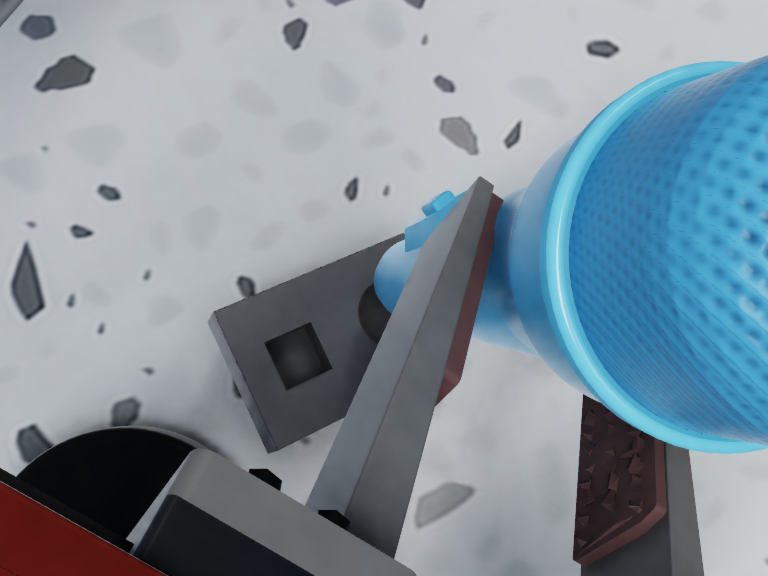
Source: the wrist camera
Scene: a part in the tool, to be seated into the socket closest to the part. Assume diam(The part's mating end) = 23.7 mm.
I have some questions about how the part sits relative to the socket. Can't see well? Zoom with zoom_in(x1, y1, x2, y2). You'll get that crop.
zoom_in(330, 180, 520, 370)
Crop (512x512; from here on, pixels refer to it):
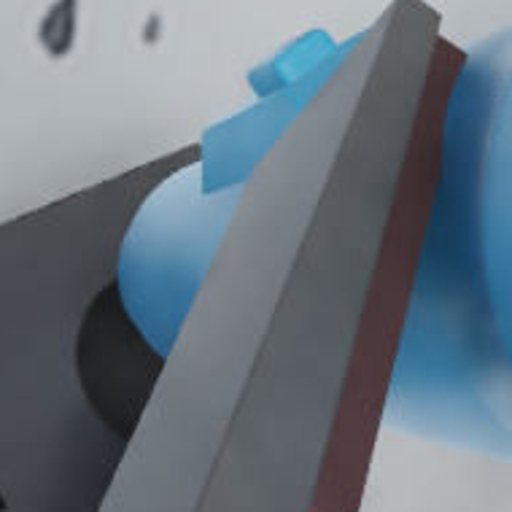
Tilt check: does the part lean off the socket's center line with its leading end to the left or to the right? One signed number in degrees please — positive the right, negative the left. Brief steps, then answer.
Leading end at (196, 273)
50 mm back along its center line: (288, 264)
If it were straight, that would be at (335, 168)
The difference has a component of 43.4 px to the left
At about 8.07 px/mm, that's 43.4 / 8.07 = 5.4 mm
Its rear end leans asin(5.4 / 50) = 6° that way, so its leading end points to the right
Answer: 6
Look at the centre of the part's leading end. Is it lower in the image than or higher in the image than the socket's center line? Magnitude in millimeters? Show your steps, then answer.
Leading end at (196, 273), socket at (167, 358)
Gap along the axis ≈ 4.6 mm
Pushed straight in, it lands at (186, 281)
Its miss has a component of 78.9 px toward the top of the picture
Scale that way ≈ 7.02 px/mm
Offset = 78.9 / 7.02 = 11.2 mm
Answer: Higher, 11.2 mm
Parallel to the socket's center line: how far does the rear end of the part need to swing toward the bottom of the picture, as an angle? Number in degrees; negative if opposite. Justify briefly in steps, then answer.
Leading end at (196, 273)
50 mm back along its center line: (288, 264)
If it were straight, that would be at (335, 168)
The difference has a component of 95.9 px toward the bottom of the picture
At about 8.29 px/mm, that's 95.9 / 8.29 = 11.6 mm
Its rear end leans asin(11.6 / 50) = 13° that way, so its leading end points toward the top of the picture
Answer: -13
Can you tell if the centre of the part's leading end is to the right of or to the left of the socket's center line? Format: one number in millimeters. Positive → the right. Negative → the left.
2.8
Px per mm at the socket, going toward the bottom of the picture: 7.1
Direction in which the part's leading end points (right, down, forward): [-0.19, 0.01, 0.98]
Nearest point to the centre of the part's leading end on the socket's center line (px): (178, 351)
